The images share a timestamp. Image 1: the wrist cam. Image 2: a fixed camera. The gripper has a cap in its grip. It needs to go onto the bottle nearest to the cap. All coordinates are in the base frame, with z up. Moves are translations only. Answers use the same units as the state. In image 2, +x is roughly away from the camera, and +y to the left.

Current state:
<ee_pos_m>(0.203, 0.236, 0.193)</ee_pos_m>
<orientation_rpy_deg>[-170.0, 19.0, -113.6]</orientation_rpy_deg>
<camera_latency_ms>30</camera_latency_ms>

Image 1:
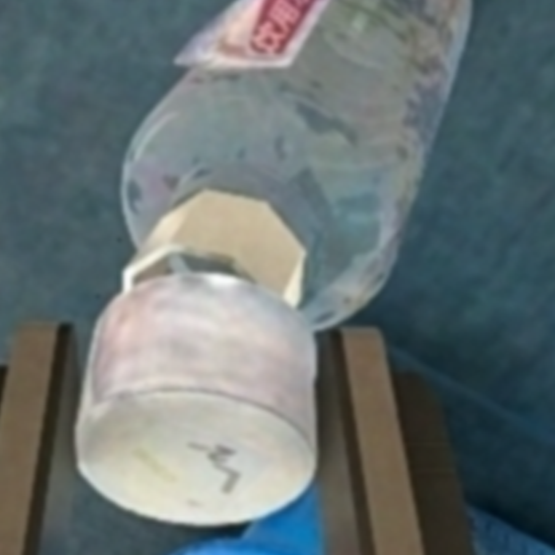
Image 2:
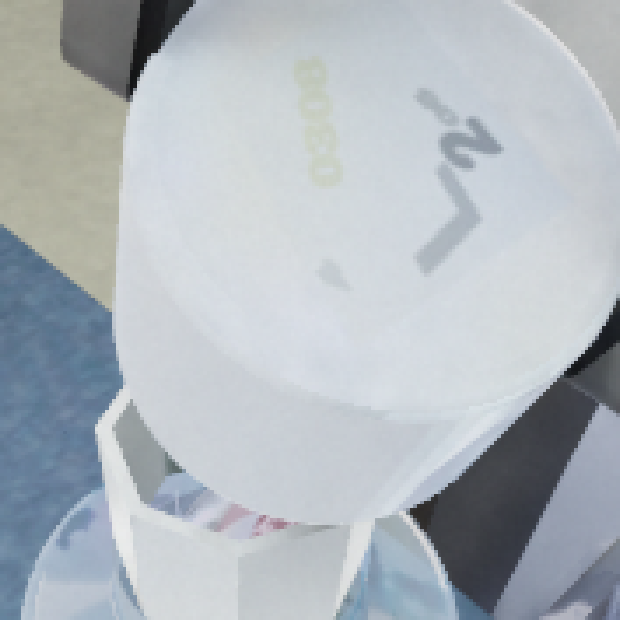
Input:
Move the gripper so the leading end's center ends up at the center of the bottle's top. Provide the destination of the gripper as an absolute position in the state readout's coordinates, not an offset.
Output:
(0.202, 0.242, 0.183)
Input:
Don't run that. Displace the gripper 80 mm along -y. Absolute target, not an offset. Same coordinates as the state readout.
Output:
(0.203, 0.156, 0.193)
